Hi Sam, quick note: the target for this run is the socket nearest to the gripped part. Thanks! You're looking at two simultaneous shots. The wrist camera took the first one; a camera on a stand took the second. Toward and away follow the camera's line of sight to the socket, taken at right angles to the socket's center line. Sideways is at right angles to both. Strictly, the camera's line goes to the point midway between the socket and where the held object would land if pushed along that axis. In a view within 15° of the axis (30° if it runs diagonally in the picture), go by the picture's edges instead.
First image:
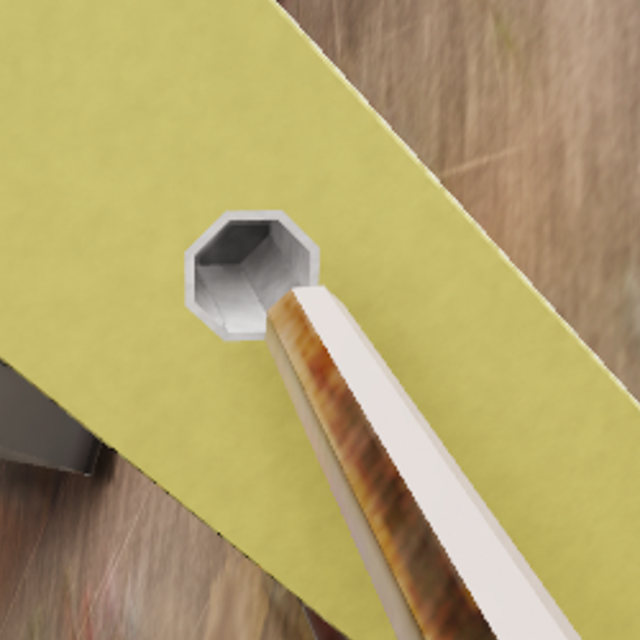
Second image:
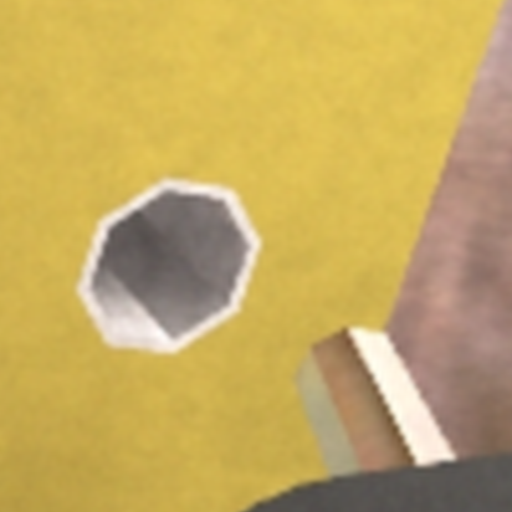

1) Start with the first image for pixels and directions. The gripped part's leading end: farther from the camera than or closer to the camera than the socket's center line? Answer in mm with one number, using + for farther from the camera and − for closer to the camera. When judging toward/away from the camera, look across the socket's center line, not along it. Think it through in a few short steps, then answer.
The first image: leading end at [304, 321], socket at [252, 277]
The second image: leading end at [346, 369], socket at [169, 266]
Let g be the gap along the axis, d the offset away from the first image's camera, and s the offset to the right in the first image
s ≈ 1.7 mm
In the first image it looks 4.3 mm out along the axis: 0.4 g + 0.91 d - 0.01 s = 4.3
In the second image it looks 10.6 mm out along the axis: 0.59 g + 0.25 d + 0.77 s = 10.6
Solving: g = 16.9 mm, d = -2.7 mm
So: -2.7

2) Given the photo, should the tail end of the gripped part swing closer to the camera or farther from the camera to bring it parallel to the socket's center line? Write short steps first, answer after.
Leading end at [304, 321]
20 mm back along its center line: [406, 502]
If it were straight, that would be at [379, 450]
The difference has a component of 63.8 px farther from the camera
At about 14.02 px/mm, that's 63.8 / 14.02 = 4.6 mm
Its tail end leans asin(4.6 / 20) = 13° that way, so its leading end points closer to the camera
So: Closer
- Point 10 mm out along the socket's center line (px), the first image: [280, 326]
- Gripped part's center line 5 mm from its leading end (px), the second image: [372, 427]
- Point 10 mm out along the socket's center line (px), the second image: [241, 344]
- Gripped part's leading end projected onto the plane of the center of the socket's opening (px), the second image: [218, 234]
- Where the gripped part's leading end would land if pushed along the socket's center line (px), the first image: [253, 235]

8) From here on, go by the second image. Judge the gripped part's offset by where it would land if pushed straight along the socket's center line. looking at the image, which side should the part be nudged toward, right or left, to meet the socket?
left

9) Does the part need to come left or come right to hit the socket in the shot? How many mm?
Left, 3.3 mm
